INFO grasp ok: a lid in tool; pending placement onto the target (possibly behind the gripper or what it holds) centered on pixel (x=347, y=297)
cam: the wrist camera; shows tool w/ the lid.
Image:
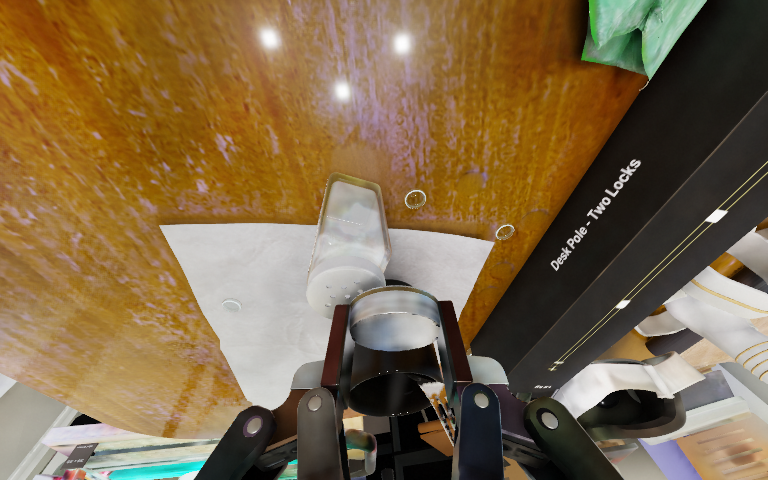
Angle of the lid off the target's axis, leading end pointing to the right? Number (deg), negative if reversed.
5

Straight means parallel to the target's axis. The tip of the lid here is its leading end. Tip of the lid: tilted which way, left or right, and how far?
5° to the right

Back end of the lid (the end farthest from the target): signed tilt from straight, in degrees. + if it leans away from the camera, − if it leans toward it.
11°
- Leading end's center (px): [394, 309]
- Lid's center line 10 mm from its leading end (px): [395, 329]
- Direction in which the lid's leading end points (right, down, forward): [-0.01, -0.74, 0.68]
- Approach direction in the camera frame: [-0.09, -0.59, 0.80]
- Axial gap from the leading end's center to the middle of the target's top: 8.8 mm
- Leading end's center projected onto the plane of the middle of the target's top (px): [392, 295]
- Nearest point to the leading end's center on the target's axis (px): [346, 311]
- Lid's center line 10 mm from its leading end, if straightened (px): [397, 327]
